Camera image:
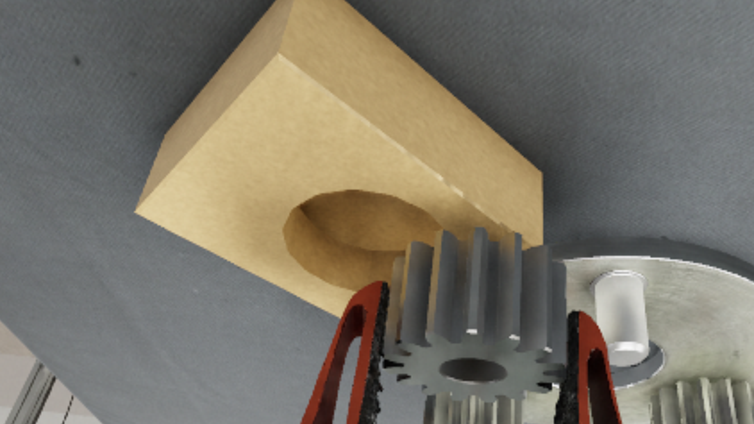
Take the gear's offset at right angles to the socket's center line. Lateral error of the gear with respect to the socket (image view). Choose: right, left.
Right
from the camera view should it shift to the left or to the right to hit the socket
to the left
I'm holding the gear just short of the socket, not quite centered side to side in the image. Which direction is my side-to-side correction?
Leftward.
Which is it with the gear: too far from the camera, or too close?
Too close to the camera, 3.0 mm.
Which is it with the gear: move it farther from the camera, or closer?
Move it farther from the camera, 3.0 mm.
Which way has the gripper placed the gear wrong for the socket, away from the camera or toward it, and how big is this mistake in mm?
Toward the camera, 3.0 mm.
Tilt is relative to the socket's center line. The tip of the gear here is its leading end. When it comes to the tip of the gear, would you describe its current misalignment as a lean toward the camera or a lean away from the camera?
Toward
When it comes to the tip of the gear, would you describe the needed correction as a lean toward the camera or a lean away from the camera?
Away
